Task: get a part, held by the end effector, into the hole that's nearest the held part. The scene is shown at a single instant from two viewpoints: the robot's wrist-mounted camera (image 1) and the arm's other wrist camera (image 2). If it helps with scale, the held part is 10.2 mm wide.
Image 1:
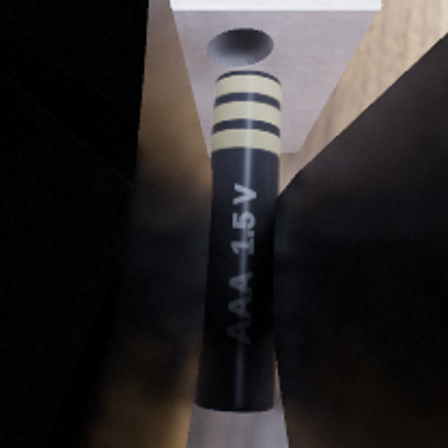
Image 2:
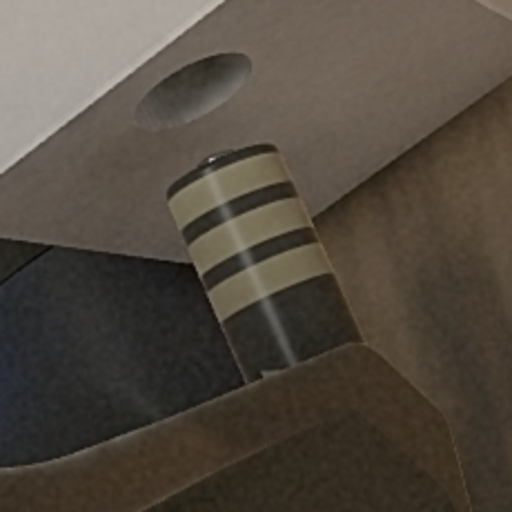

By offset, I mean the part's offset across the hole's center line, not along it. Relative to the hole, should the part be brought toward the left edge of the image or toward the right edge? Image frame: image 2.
It should be brought toward the right edge.

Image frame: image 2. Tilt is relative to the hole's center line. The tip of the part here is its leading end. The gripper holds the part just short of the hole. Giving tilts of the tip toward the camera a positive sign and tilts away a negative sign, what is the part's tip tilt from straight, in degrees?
+9°

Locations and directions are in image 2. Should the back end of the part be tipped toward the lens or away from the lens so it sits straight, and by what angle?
Toward the lens, 9°

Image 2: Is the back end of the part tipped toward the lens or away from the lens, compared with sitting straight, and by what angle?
Away from the lens, 9°

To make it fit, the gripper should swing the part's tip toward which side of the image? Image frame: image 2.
Left

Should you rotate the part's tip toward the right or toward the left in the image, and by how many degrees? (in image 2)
Toward the left, 5°

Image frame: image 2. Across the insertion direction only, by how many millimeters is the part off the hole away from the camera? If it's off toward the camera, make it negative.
-3 mm
